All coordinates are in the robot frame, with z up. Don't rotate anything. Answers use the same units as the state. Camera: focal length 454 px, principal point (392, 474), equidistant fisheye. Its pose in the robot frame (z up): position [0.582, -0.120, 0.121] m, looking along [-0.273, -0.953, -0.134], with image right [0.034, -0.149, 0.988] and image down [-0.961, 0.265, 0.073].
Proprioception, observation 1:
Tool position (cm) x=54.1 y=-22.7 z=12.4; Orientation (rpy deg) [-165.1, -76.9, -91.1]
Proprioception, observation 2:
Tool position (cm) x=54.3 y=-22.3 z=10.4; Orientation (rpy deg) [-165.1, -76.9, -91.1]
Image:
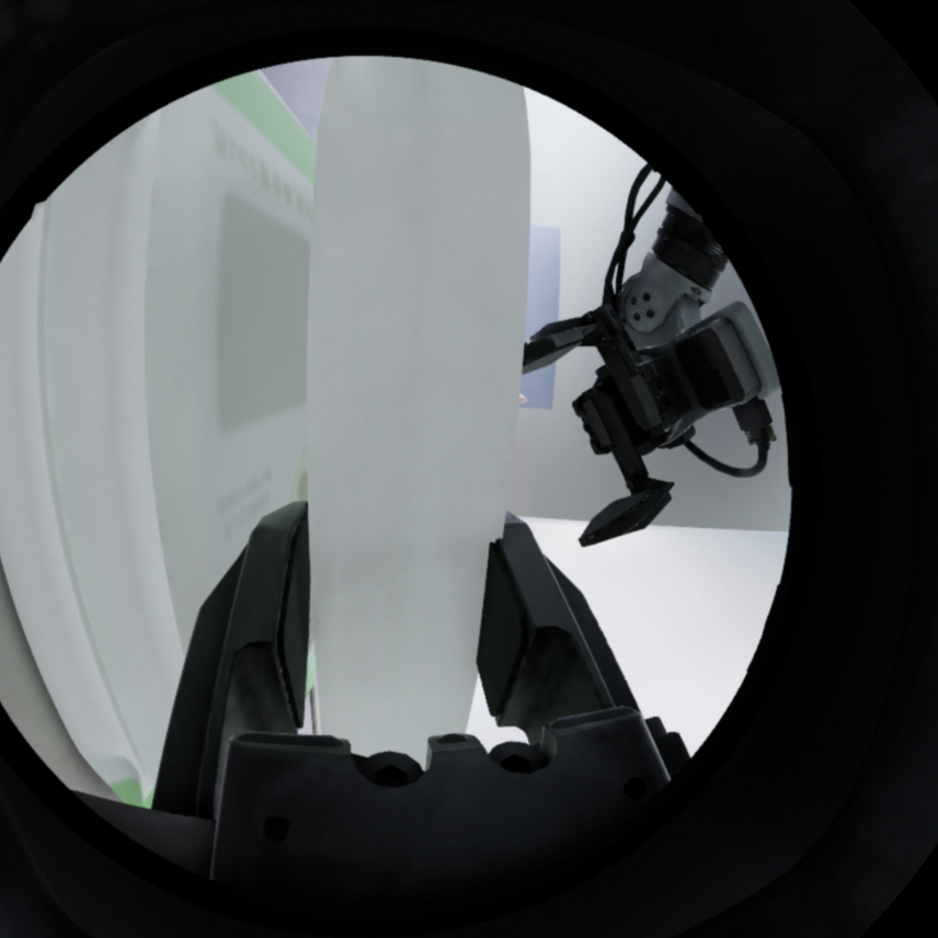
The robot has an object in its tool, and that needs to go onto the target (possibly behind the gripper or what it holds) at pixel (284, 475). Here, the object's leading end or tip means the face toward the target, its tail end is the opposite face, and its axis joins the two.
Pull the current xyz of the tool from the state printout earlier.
x=54.3 y=-22.3 z=10.4
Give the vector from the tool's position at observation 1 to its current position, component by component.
x=0.2 y=0.4 z=-2.0
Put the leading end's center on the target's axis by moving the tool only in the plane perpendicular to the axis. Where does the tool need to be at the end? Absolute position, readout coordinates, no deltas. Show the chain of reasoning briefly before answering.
Now at x=54.3 y=-22.3 z=10.4
Move by x=0.0 y=-0.3 z=0.0
x: 54.3 + 0.0 = 54.3
y: -22.3 - 0.3 = -22.6
z: 10.4 + 0.0 = 10.4
Answer: x=54.3 y=-22.6 z=10.4
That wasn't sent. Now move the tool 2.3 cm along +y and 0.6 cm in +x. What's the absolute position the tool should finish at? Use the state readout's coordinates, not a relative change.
x=54.9 y=-20.0 z=10.4
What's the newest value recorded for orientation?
[-165.1, -76.9, -91.1]
